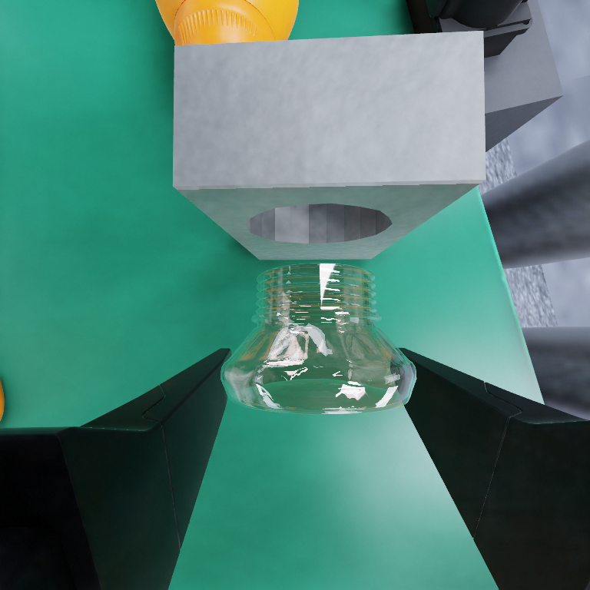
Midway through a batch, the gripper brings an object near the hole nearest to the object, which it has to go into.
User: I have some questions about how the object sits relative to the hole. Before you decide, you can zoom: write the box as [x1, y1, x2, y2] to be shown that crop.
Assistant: [150, 120, 480, 450]
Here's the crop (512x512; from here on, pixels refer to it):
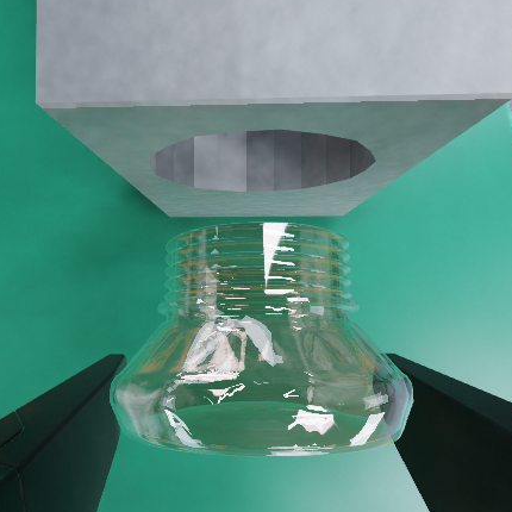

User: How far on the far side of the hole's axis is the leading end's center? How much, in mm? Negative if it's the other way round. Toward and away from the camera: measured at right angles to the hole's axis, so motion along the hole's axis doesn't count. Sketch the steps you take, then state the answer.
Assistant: Leading end at [256, 247], hole at [259, 168]
Gap along the axis ≈ 20.5 mm
Pushed straight in, it lands at [256, 164]
Its miss has a component of 4.2 px toward the camera
Scale that way ≈ 1.07 px/mm
Offset = 4.2 / 1.07 = 3.9 mm
=> -3.9

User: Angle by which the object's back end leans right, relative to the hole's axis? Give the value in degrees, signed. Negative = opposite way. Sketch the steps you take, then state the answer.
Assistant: Leading end at [256, 247]
30 mm back along its center line: [257, 372]
If it were straight, that would be at [256, 370]
The difference has a component of 1.6 px right
At about 4.22 px/mm, that's 1.6 / 4.22 = 0.4 mm
Its back end leans asin(0.4 / 30) = 1° that way, so its leading end points left
=> 1

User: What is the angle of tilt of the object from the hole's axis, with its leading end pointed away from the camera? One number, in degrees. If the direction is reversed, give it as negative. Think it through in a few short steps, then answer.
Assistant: Leading end at [256, 247]
30 mm back along its center line: [257, 372]
If it were straight, that would be at [256, 370]
The difference has a component of 4.4 px toward the camera
At about 0.87 px/mm, that's 4.4 / 0.87 = 5.1 mm
Its back end leans asin(5.1 / 30) = 10° that way, so its leading end points away from the camera
=> 10
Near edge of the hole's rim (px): [259, 129]
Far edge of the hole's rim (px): [259, 191]
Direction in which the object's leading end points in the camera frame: [0.00, -0.98, 0.20]
